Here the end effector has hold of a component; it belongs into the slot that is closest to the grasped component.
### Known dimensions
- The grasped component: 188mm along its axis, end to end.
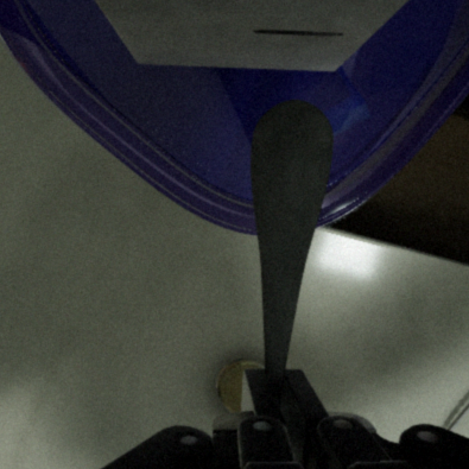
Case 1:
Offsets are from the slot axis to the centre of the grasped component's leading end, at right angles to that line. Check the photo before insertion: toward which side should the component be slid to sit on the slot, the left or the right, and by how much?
The left, 0.8 mm
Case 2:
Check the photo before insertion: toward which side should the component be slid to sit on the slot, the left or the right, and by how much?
The left, 0.8 mm
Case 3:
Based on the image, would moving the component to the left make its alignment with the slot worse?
No
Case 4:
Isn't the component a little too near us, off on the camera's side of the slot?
Yes
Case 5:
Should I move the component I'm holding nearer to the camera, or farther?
I should move it farther.
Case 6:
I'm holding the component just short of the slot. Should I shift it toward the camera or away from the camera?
I should shift it away from the camera.
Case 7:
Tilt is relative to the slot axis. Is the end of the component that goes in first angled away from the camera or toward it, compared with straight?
toward
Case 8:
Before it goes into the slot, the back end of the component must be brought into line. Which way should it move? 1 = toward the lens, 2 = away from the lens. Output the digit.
1
